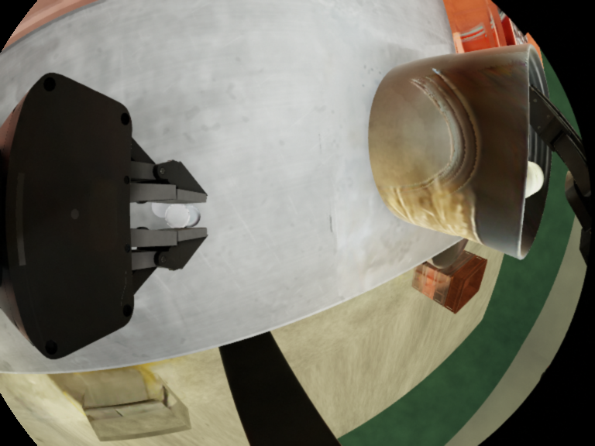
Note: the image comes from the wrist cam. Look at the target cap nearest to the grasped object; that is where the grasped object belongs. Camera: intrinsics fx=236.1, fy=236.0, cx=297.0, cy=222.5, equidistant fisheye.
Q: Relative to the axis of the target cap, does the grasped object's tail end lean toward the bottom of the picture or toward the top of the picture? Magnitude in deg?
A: Hard to tell from this view: somewhere between 44° up and 4° up. A closer look or another angle would help.
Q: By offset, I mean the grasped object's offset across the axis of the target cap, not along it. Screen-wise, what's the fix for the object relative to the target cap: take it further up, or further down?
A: Take it further down on the screen.
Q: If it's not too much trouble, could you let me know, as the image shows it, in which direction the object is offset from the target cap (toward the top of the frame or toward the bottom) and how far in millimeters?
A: Toward the top of the frame, 6.3 mm
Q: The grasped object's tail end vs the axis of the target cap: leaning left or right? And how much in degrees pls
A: Unclear from this view: somewhere between 32° left and 8° right. A closer look or another angle would help.
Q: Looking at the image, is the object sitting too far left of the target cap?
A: Yes
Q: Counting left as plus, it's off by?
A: 8.0 mm
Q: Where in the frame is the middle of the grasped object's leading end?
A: (177, 215)
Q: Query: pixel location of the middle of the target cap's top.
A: (189, 216)
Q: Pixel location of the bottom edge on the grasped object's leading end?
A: (179, 228)
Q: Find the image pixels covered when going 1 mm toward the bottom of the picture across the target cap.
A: 1.2
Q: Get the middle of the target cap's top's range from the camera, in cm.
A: 20.1 cm
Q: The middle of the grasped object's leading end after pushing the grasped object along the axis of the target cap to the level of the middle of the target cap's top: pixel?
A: (178, 210)
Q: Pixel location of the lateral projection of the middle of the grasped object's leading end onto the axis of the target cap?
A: (189, 222)
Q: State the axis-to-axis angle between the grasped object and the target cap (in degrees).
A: 13°
